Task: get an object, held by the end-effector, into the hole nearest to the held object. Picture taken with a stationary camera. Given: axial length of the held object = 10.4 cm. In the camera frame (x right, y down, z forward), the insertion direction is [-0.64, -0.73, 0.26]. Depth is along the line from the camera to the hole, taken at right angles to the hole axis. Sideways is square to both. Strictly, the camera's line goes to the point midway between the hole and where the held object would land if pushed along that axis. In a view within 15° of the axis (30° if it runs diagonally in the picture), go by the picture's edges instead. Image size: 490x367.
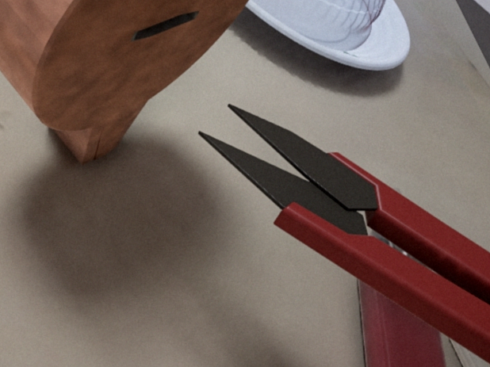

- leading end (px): (213, 117)
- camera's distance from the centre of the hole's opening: 11.7 cm
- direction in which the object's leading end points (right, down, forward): [-0.79, -0.54, 0.30]
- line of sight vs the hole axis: 67 degrees

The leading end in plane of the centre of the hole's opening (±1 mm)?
no
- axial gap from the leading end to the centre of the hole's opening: 22 mm
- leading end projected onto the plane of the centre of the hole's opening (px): (146, 45)
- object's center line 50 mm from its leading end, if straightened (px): (394, 313)

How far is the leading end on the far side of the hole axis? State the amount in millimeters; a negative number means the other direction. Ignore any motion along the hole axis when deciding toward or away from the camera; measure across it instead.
1

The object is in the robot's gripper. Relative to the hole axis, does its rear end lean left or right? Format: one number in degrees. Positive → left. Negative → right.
-14
